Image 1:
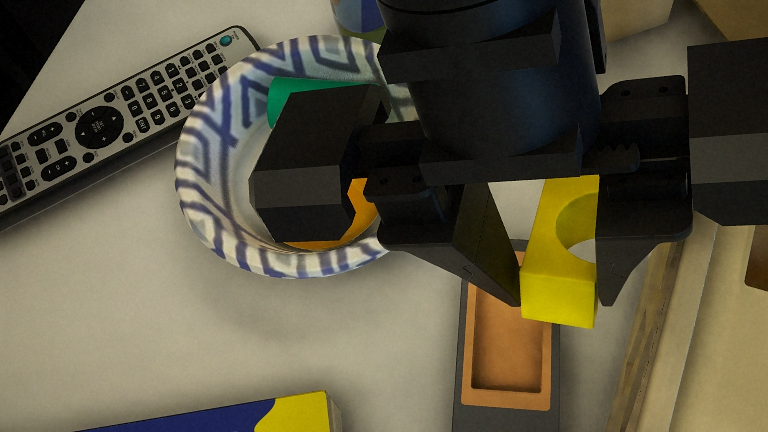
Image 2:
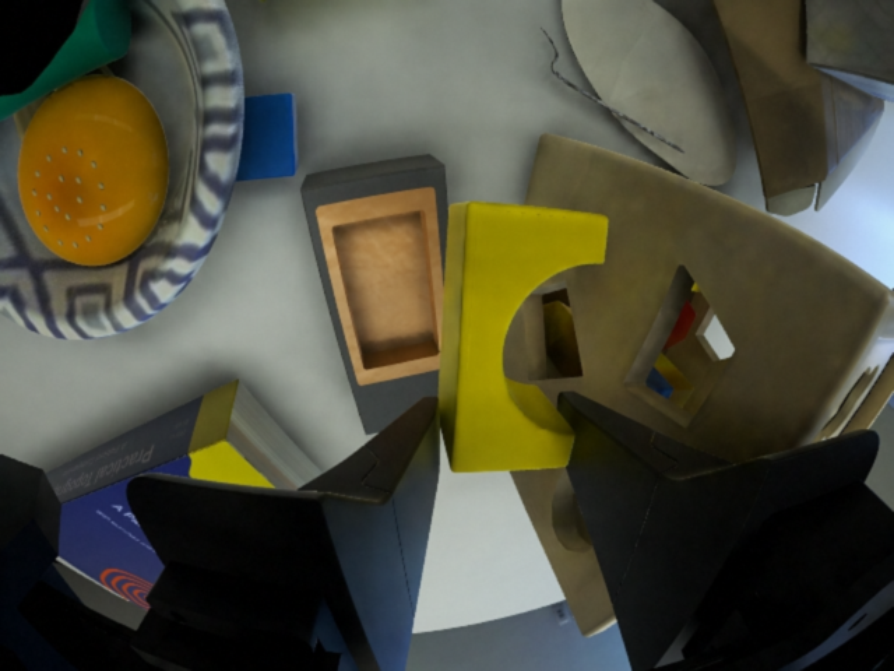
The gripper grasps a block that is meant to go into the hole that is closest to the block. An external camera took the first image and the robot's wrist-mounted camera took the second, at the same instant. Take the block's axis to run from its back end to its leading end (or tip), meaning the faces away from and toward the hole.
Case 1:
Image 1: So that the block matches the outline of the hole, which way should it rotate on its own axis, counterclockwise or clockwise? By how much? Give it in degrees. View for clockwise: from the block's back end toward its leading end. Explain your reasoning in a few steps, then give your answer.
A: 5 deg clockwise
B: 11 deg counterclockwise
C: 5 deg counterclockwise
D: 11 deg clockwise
Across its leading end, its midline runs from (536, 264) to (605, 273)
Matched to the hole, that would run from (535, 269) to (605, 268)
So it's rolled about 11° clockwise
=> B
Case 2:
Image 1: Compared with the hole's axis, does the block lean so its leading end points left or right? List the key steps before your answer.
Leading end at (570, 268)
20 mm back along its center line: (569, 238)
If it were straight, that would be at (574, 250)
The difference has a component of 6.4 px left
At about 2.48 px/mm, that's 6.4 / 2.48 = 2.6 mm
Its back end leans asin(2.6 / 20) = 7° that way, so its leading end points right
=> right
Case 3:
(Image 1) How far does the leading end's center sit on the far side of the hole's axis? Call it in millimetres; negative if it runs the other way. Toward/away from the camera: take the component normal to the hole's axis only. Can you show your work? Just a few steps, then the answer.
Image 1: leading end at (570, 268), hole at (508, 326)
Image 2: leading end at (495, 318), hole at (390, 297)
Let g be the gap along the axis, d the offset away from image 1's camera, and s the offset to the right in image 1
s ≈ 23.9 mm
In image 1 it looks 26.4 mm out along the axis: 0.32 g + 0.94 d - 0.09 s = 26.4
In image 2 it looks 12.5 mm out along the axis: 0.49 g - 0.86 d + 0.16 s = 12.5
Solving: g = 44.5 mm, d = 15.2 mm
=> +15.2
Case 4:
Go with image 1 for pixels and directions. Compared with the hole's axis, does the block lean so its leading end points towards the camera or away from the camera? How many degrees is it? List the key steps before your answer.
If it were straight, the block would be seen about 23° from end-on
It's seen about 40° from end-on
Its back end leans 40 - 23 = 17° away from the camera, so its leading end points towards the camera
=> towards, 17 deg
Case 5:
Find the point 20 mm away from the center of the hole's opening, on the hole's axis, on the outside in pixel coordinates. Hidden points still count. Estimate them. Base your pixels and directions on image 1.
(509, 311)
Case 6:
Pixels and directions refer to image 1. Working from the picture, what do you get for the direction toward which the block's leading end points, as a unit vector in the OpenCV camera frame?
[0.18, 0.69, 0.70]
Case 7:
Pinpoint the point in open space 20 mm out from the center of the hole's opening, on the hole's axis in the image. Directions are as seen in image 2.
(398, 325)
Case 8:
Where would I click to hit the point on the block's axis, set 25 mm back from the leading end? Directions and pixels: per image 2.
(520, 349)
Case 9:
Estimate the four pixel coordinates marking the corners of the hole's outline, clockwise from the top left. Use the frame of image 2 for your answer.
(330, 226), (425, 209), (440, 354), (364, 370)
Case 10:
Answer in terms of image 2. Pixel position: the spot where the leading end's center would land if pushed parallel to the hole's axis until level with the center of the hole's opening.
(454, 255)
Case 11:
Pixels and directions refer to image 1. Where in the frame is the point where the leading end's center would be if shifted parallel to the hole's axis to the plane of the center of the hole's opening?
(562, 304)
